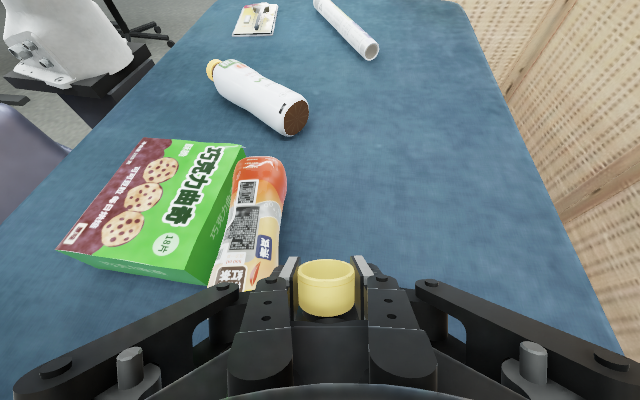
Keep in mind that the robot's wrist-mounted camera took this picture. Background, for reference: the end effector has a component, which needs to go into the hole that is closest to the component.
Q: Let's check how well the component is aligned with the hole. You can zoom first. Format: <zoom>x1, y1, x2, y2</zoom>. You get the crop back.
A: <zoom>260, 250, 400, 390</zoom>
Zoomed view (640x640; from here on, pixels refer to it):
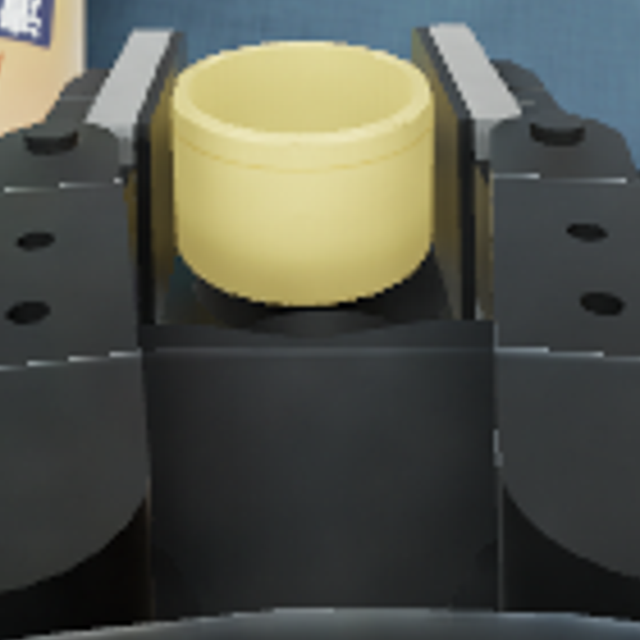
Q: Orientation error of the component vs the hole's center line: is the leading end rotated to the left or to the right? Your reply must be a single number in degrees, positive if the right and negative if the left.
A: -1
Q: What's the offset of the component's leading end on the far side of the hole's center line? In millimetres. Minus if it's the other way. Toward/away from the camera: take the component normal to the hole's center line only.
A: -2
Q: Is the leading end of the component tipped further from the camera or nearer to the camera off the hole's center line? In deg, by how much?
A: 6° further
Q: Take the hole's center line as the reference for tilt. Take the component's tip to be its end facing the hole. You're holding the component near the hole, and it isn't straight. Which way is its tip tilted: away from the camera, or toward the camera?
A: away
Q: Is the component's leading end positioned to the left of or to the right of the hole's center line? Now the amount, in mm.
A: 2 mm left
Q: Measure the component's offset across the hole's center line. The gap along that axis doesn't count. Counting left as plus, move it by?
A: -2 mm
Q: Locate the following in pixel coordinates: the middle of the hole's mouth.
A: (324, 278)
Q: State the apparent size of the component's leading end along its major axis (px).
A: 255
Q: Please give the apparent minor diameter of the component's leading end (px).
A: 132
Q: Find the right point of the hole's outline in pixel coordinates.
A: (454, 276)
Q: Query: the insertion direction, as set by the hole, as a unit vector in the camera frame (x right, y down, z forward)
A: [0.02, 1.00, -0.01]
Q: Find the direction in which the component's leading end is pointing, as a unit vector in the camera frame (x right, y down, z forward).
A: [0.02, 0.99, 0.10]
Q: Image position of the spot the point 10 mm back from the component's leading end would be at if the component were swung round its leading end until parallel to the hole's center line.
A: (301, 153)
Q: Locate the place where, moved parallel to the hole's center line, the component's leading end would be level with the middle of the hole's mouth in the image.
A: (304, 284)
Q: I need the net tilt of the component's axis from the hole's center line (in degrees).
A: 6
